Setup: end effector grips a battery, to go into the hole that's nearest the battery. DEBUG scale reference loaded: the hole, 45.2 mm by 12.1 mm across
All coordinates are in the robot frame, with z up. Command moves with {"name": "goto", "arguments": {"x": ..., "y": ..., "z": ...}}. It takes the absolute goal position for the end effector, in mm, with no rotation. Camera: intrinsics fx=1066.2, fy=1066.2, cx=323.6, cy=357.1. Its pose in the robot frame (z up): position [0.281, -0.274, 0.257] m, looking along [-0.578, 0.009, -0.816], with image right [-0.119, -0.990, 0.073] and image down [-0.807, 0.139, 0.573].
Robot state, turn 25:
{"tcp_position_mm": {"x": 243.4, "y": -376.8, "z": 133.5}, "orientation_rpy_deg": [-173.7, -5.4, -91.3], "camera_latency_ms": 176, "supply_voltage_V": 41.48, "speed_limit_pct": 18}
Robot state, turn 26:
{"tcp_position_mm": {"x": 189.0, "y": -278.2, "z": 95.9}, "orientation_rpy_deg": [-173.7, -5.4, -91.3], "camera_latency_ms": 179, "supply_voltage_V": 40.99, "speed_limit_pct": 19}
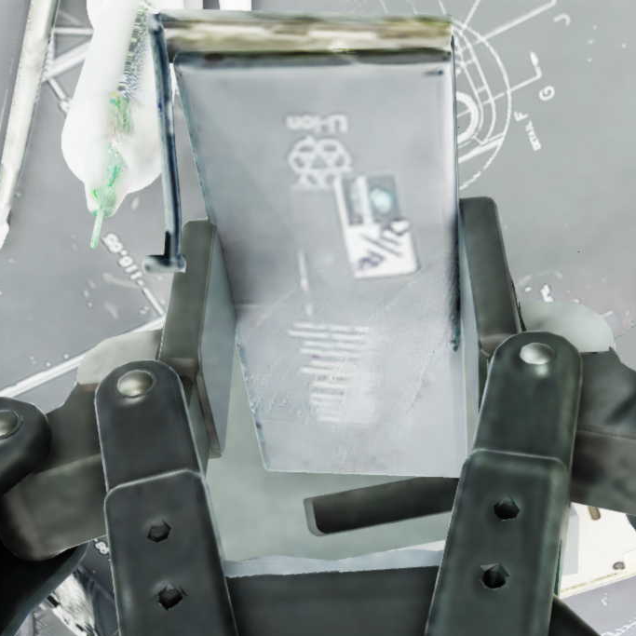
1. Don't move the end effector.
{"name": "goto", "arguments": {"x": 189.0, "y": -278.2, "z": 95.9}}
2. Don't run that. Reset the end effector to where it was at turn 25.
{"name": "goto", "arguments": {"x": 243.4, "y": -376.8, "z": 133.5}}
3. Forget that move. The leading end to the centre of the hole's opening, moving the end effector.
{"name": "goto", "arguments": {"x": 167.8, "y": -288.0, "z": 85.7}}
